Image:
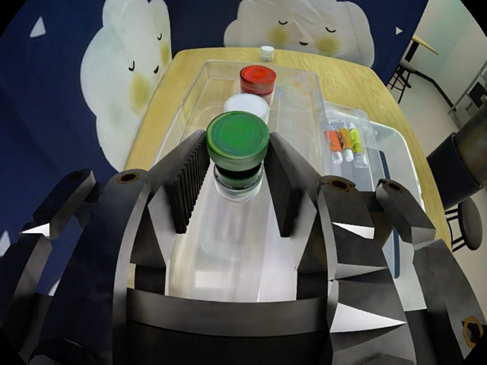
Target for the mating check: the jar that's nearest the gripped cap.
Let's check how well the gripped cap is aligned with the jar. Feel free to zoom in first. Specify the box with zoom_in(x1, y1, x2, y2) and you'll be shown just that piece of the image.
zoom_in(190, 90, 290, 190)
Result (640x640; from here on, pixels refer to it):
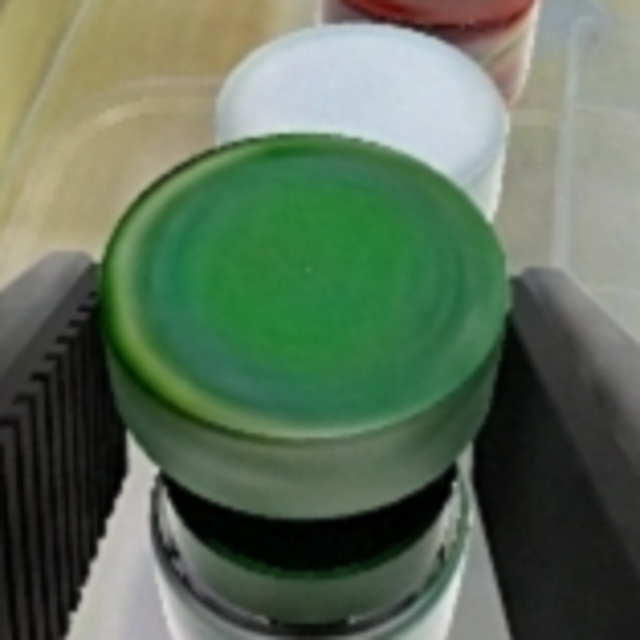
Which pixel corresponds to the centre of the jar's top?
(308, 449)
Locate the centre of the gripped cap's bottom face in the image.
(303, 355)
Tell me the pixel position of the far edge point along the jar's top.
(308, 332)
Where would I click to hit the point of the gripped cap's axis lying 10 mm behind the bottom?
(304, 281)
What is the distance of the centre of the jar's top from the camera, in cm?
11.8 cm
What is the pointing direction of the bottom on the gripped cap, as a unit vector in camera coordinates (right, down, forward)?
[-0.03, 0.44, 0.90]
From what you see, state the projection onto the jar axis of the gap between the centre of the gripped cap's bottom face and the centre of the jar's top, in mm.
11.1 mm
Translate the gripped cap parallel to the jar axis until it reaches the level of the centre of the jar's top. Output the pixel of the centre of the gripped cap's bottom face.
(303, 426)
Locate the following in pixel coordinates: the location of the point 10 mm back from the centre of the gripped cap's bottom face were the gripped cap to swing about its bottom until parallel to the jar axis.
(303, 280)
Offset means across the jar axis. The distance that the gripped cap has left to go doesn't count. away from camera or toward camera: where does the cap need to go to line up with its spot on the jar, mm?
toward camera, 2.7 mm
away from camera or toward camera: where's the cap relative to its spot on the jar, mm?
away from camera, 2.7 mm
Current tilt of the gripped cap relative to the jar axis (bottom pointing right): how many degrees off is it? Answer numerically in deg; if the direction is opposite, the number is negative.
-0.6
